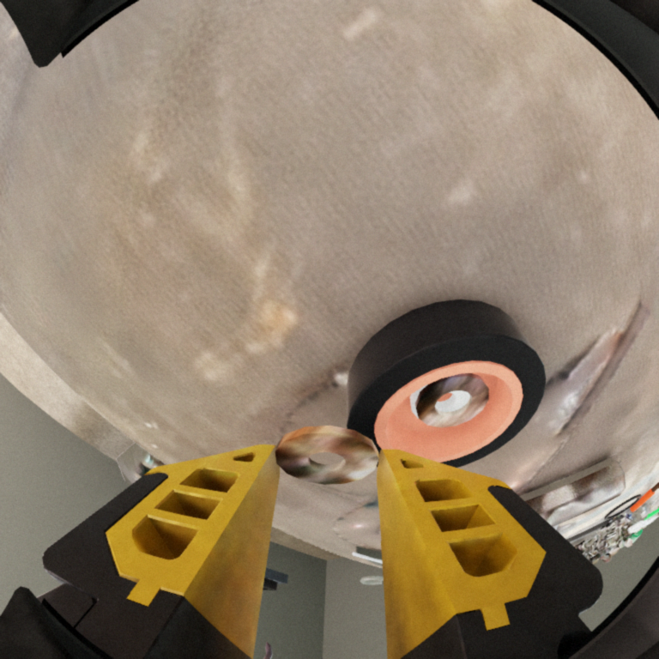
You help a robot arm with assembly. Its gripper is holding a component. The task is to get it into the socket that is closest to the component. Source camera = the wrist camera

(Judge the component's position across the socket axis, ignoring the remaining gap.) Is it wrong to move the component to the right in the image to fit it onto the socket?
No

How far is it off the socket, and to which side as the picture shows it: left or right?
39.6 mm to the left

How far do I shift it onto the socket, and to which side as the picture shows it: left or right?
39.6 mm to the right

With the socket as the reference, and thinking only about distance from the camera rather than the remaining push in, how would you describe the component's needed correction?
Further from the camera

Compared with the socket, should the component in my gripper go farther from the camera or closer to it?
It should go farther from the camera.
